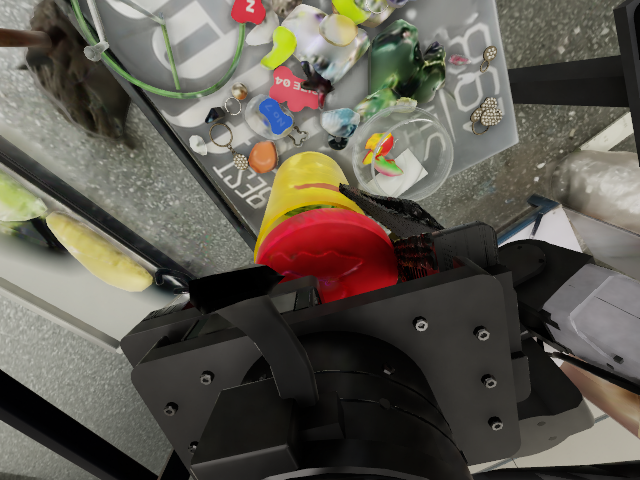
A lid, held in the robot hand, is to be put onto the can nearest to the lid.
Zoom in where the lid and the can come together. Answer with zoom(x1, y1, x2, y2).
zoom(190, 140, 420, 370)
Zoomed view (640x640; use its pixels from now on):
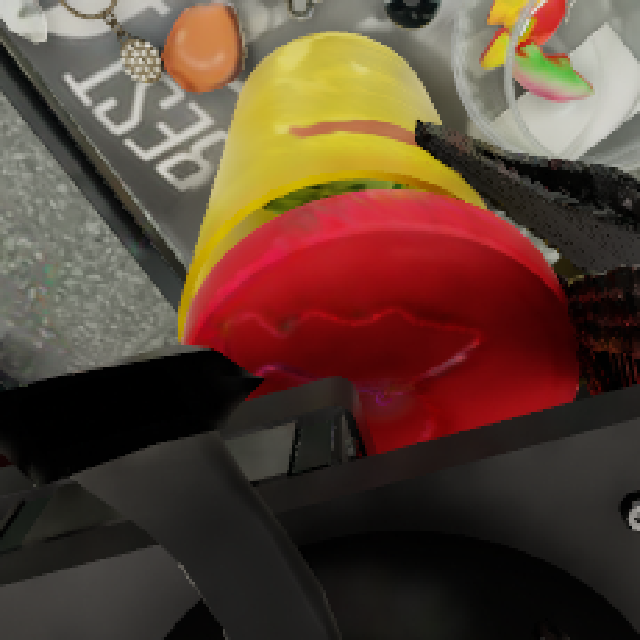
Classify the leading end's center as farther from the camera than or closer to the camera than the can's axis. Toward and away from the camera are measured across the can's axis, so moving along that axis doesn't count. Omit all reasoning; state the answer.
farther
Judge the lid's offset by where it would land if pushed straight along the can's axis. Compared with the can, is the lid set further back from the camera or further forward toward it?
Further back
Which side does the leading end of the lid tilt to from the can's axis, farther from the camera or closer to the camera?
closer
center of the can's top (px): (355, 336)
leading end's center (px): (377, 359)
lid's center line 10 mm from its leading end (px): (382, 389)
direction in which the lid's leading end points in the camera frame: [-0.09, -0.57, 0.81]
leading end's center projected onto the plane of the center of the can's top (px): (374, 339)
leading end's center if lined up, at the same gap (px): (357, 356)
